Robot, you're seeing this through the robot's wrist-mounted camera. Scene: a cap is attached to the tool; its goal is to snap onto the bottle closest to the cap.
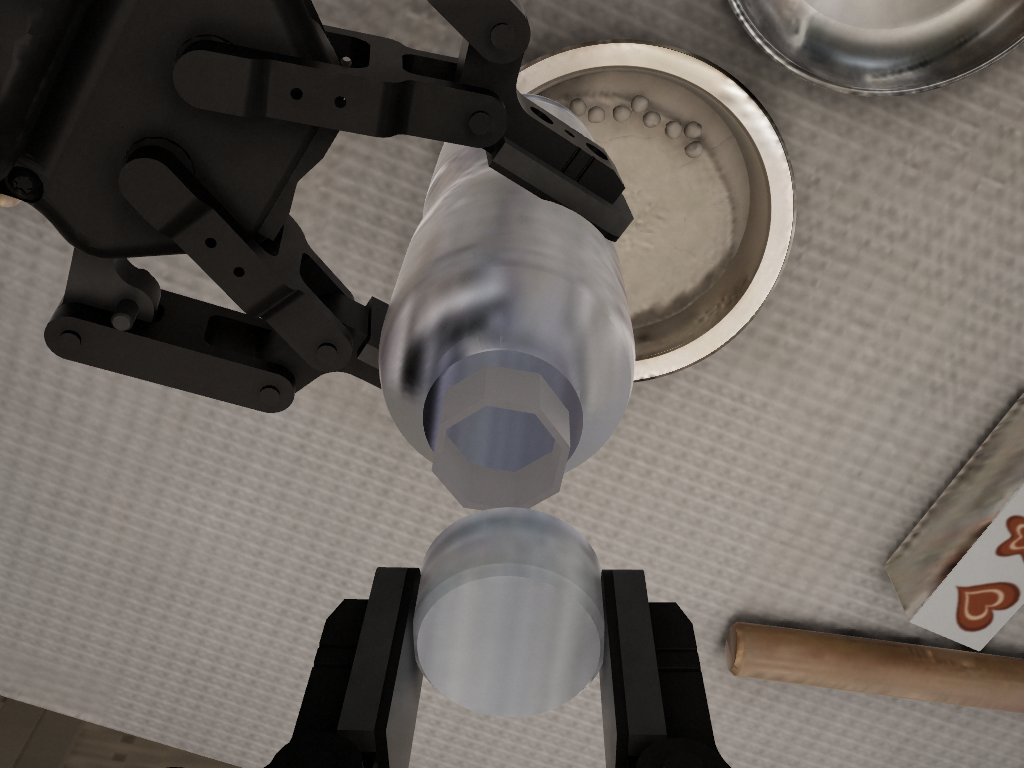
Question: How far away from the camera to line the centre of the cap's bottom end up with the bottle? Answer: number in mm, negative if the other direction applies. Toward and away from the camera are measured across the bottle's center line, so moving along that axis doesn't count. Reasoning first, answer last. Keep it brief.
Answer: Leading end at (511, 582), bottle at (499, 459)
Gap along the axis ≈ 20.8 mm
Pushed straight on, it lands at (514, 512)
Its miss has a component of 51.9 px further from the camera
Scale that way ≈ 4.46 px/mm
Offset = 51.9 / 4.46 = 11.6 mm
Answer: -11.6

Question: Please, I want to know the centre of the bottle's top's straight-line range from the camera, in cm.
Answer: 19.4 cm

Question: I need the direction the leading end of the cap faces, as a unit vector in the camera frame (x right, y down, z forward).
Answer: [0.03, -0.47, 0.88]

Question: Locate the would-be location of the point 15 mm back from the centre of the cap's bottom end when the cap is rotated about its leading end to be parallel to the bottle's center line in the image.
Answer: (508, 643)
